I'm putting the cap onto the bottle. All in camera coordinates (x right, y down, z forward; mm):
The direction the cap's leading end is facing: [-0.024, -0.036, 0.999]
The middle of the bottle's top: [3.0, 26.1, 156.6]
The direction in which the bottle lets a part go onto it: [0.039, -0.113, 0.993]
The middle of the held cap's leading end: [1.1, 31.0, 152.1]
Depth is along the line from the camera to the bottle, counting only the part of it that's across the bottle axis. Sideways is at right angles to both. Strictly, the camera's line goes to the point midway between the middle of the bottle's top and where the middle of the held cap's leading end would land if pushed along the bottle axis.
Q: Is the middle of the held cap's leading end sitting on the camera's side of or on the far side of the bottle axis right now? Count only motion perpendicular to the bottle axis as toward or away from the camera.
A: far side
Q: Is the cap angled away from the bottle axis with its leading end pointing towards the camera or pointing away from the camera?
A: away
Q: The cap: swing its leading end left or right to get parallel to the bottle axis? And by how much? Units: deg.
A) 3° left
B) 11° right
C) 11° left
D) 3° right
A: D
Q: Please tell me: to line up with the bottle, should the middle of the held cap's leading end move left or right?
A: right
